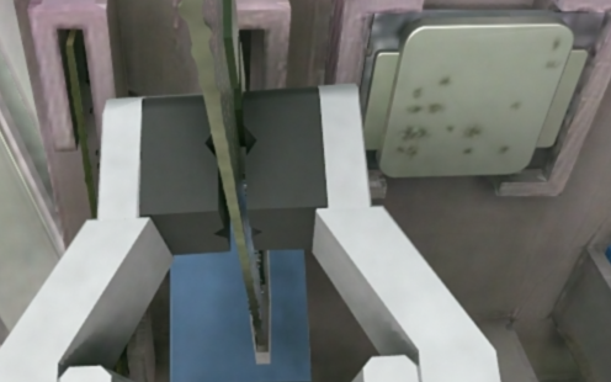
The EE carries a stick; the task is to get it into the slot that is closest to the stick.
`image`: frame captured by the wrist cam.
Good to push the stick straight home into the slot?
No. Swing the stick's back end 7 degrees right and 8 degrees down in the image, pivoting on its leading end. Move the stick 0.1 cm right. Then push it straight in.
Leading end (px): [259, 276]
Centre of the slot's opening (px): [259, 281]
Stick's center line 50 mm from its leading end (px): [243, 176]
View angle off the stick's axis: 18 degrees
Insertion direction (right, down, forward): [-0.03, 0.31, 0.95]
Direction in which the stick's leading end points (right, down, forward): [0.08, 0.44, 0.90]
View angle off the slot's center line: 11 degrees
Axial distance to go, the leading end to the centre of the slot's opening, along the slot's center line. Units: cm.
Unclear from nearly end-on: about 0 to 1.6 cm. A side view would settle it.
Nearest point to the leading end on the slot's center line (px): [261, 277]
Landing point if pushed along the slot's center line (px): [257, 281]
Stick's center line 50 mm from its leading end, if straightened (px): [281, 219]
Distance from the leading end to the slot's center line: 0.1 cm
